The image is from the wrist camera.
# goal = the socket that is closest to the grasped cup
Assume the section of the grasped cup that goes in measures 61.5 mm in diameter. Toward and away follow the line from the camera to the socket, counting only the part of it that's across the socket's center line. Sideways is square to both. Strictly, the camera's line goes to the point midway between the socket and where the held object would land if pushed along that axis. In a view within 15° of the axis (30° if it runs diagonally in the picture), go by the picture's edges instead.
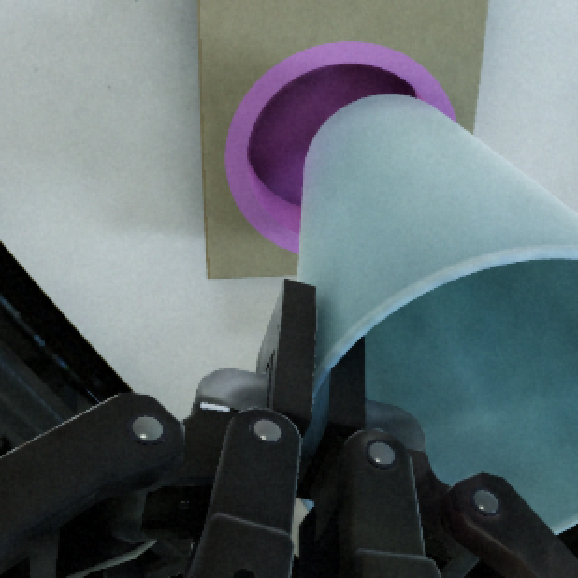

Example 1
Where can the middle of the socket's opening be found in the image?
(344, 156)
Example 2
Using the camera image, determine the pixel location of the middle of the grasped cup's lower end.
(383, 167)
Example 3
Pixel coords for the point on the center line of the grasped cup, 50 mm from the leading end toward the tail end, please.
(417, 240)
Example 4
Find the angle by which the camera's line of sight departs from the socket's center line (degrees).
25°
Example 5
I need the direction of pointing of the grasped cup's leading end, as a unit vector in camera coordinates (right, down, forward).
[-0.12, -0.53, 0.84]
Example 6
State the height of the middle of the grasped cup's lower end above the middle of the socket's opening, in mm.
2.2 mm
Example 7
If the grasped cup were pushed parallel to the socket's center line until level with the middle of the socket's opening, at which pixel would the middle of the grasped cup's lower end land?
(381, 165)
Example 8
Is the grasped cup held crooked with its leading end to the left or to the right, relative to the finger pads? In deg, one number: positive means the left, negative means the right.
8
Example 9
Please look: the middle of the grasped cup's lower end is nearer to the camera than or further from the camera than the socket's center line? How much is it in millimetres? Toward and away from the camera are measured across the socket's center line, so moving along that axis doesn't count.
further, 8.9 mm
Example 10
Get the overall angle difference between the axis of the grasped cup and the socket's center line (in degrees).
1°
